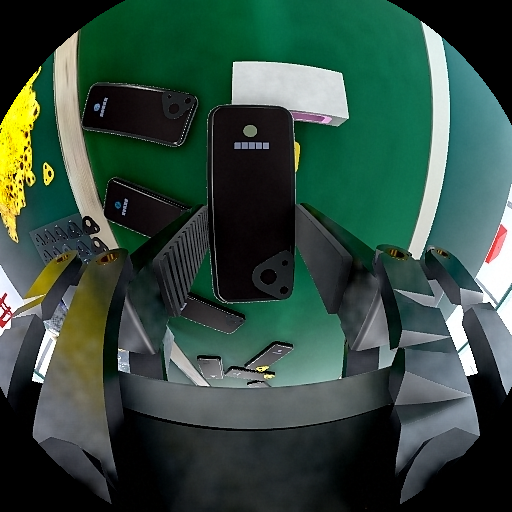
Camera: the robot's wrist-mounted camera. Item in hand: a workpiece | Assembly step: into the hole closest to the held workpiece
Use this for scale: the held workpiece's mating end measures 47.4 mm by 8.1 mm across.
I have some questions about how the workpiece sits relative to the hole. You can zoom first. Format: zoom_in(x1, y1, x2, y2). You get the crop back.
zoom_in(90, 50, 390, 350)
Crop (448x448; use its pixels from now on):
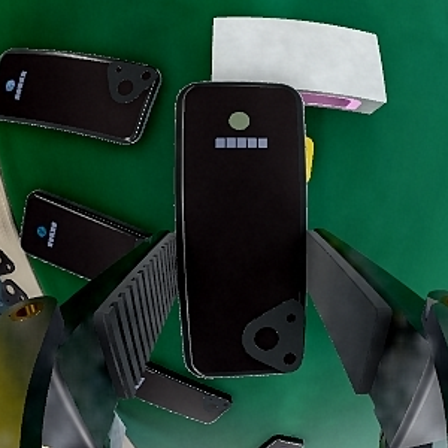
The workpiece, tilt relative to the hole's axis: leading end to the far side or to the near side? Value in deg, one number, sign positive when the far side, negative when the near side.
1
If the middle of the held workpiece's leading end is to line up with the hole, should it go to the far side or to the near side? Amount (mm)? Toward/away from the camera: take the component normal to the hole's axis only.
Far side, 17 mm
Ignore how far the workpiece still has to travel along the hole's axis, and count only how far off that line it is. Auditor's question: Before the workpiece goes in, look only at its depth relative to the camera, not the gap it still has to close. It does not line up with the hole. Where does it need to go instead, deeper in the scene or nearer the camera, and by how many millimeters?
Deeper in the scene, 17 mm
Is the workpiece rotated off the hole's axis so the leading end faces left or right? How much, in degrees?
0 degrees
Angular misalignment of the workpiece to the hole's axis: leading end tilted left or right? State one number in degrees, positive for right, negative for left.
0
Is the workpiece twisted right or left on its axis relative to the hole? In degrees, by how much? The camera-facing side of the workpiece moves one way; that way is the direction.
Right, 3 degrees
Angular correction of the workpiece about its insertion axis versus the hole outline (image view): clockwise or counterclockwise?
counterclockwise
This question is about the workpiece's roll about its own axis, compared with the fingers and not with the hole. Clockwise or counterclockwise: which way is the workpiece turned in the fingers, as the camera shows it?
clockwise
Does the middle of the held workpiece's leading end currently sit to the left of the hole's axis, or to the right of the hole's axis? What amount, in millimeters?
Left, 22 mm
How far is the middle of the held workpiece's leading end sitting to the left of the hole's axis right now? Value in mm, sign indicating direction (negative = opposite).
22
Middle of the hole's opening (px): (295, 97)
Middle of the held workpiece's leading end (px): (239, 83)
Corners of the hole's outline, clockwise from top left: (238, 90), (353, 99), (345, 107), (237, 99)
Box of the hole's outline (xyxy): [237, 90, 353, 107]
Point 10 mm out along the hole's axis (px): (296, 117)
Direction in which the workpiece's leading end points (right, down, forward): [-0.02, -0.97, -0.25]
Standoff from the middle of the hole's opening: 1 mm
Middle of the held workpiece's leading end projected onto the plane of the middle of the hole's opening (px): (239, 81)
